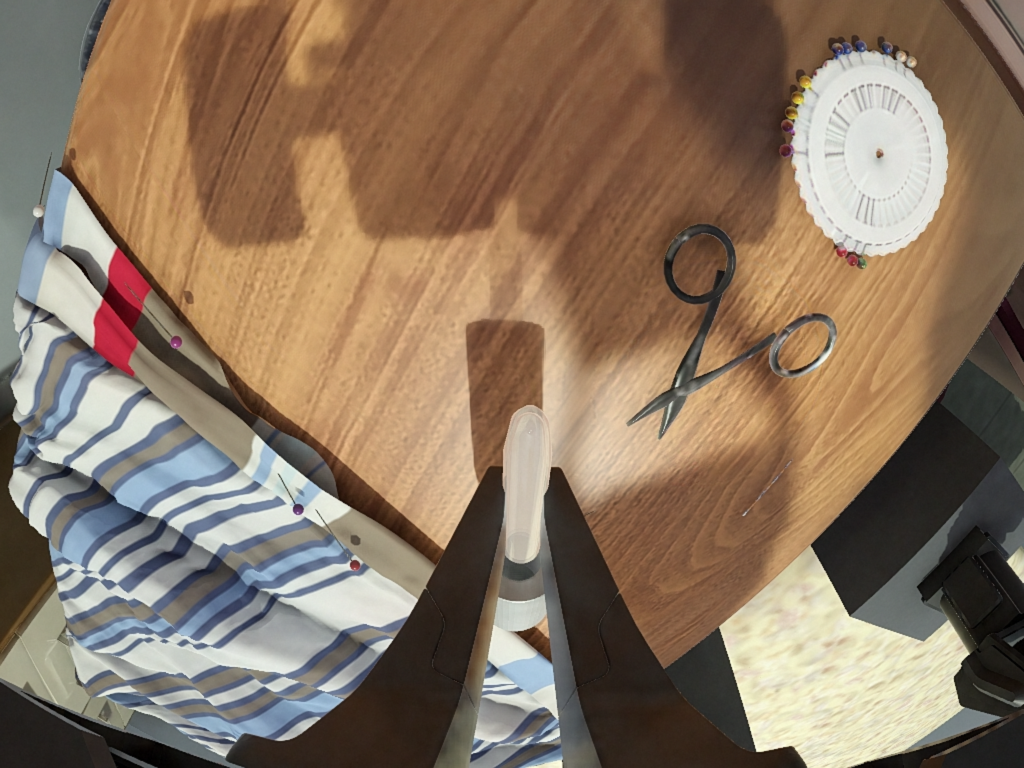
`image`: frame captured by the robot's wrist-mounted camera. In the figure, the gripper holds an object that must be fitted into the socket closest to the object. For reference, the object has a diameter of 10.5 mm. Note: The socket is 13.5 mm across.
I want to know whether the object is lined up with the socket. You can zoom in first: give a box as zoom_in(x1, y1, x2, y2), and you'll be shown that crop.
zoom_in(450, 470, 600, 620)
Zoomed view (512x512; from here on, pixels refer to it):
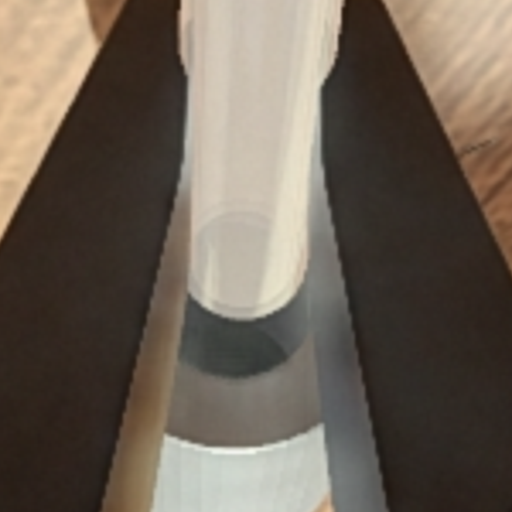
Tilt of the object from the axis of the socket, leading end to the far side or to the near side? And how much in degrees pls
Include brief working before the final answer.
If it were straight, the object would be seen about 20° from end-on
It's seen about 19° from end-on
Its tail end leans 20 - 19 = 1° to the near side, so its leading end points to the far side
Answer: Far side, 1 degree
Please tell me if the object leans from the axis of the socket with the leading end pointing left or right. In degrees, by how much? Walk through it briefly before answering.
Leading end at (242, 258)
30 mm back along its center line: (252, 116)
If it were straight, that would be at (256, 110)
The difference has a component of 2.8 px left
At about 14.94 px/mm, that's 2.8 / 14.94 = 0.2 mm
Its tail end leans asin(0.2 / 30) = 0° that way
Answer: 0 degrees
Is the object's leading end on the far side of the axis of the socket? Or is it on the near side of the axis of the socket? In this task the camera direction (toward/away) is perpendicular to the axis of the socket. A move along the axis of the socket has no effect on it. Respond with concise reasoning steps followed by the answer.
Leading end at (242, 258), socket at (233, 299)
Gap along the axis ≈ 0.3 mm
Pushed straight in, it lands at (242, 259)
Its miss has a component of 40.4 px to the far side
Scale that way ≈ 11.36 px/mm
Offset = 40.4 / 11.36 = 3.6 mm
Answer: Far side
